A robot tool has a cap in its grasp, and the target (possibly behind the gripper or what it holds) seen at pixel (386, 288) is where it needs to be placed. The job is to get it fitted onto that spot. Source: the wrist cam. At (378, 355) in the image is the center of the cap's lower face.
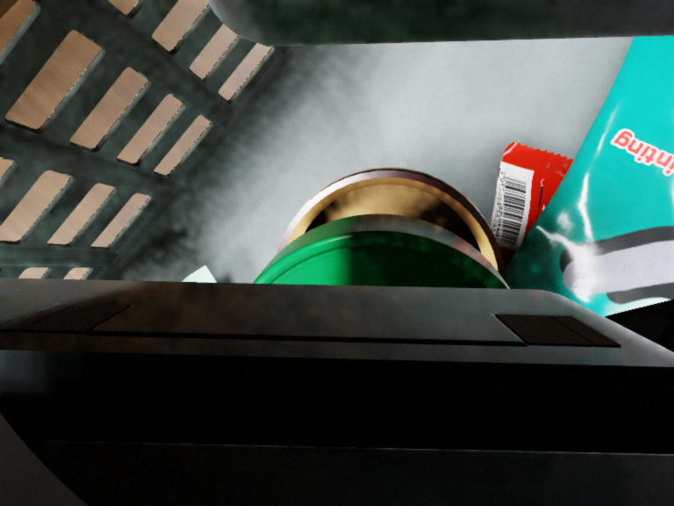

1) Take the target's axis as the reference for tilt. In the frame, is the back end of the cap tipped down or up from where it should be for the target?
down
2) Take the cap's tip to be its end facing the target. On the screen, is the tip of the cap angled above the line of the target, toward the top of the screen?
Yes
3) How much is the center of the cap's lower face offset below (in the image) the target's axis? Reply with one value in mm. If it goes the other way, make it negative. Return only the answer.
+15
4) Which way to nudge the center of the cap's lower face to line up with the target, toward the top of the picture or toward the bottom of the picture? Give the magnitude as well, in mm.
15 mm up
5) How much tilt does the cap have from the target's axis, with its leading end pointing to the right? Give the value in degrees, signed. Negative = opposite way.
0
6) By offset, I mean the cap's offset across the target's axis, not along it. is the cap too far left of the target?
yes
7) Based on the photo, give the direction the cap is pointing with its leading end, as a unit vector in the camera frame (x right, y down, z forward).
[0.09, -0.21, 0.97]
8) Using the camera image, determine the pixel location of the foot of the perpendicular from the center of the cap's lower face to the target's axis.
(386, 291)
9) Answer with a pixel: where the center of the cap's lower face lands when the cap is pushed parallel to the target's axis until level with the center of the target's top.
(378, 346)
